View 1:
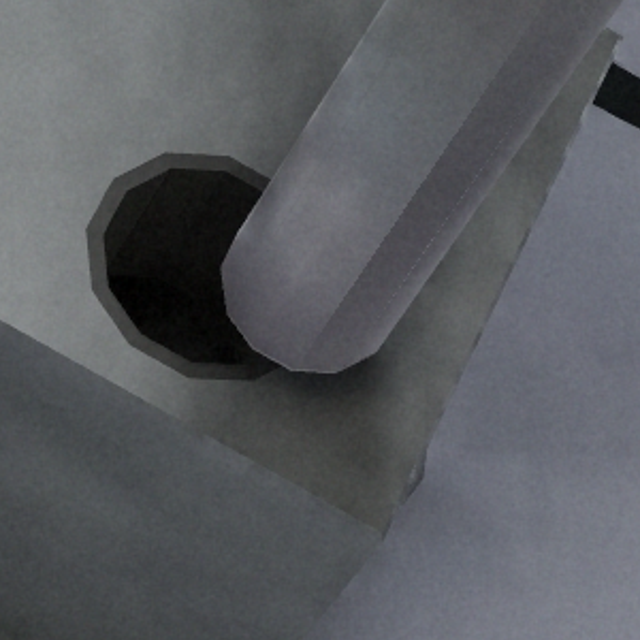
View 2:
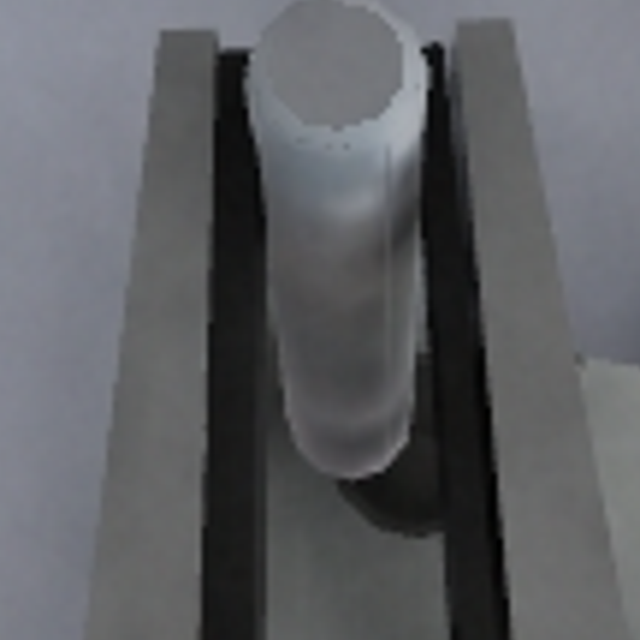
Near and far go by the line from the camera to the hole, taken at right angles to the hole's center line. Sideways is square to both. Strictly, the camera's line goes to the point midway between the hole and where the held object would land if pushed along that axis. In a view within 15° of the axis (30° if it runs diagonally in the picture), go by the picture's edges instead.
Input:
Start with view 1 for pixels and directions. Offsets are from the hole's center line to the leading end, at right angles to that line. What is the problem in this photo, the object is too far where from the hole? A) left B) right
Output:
B
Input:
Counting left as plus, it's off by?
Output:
-6.3 mm
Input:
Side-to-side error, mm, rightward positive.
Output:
6.3 mm
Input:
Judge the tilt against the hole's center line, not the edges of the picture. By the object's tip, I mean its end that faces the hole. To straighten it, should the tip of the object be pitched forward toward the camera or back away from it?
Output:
The tip should be pitched back away from the camera.
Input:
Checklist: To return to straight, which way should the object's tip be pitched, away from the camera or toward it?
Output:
The tip should be pitched 5° away from the camera.
